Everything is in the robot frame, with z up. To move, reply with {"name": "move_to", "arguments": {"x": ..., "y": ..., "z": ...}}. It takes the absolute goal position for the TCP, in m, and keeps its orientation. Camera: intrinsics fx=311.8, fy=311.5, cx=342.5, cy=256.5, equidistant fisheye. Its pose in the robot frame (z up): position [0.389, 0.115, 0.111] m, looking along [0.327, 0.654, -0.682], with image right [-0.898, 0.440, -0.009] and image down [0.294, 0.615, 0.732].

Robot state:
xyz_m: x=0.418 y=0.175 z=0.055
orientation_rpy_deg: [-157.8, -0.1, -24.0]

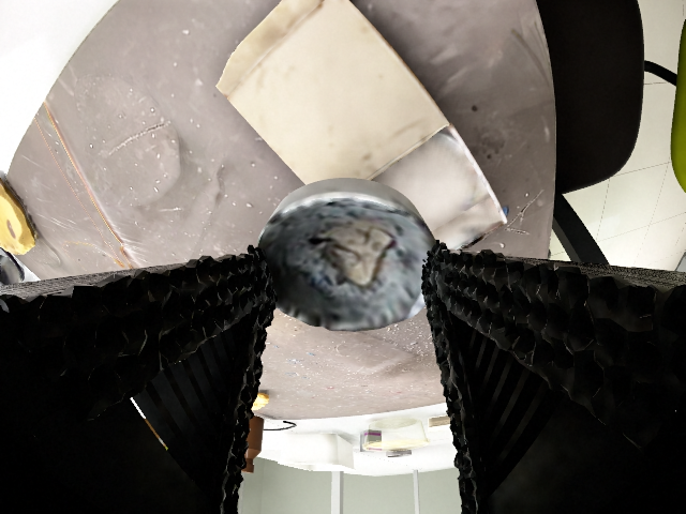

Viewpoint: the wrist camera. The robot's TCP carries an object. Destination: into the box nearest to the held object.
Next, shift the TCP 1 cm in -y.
{"name": "move_to", "arguments": {"x": 0.418, "y": 0.165, "z": 0.055}}
